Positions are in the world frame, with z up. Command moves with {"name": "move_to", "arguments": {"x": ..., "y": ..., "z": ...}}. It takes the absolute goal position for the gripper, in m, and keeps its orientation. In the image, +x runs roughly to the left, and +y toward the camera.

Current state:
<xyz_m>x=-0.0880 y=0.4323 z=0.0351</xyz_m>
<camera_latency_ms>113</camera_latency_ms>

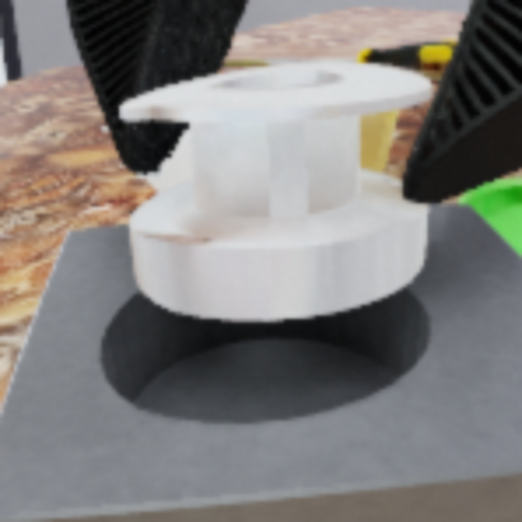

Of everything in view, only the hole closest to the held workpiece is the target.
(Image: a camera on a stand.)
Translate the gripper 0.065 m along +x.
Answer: {"name": "move_to", "arguments": {"x": -0.0230, "y": 0.4323, "z": 0.0351}}
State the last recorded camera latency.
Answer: 113 ms
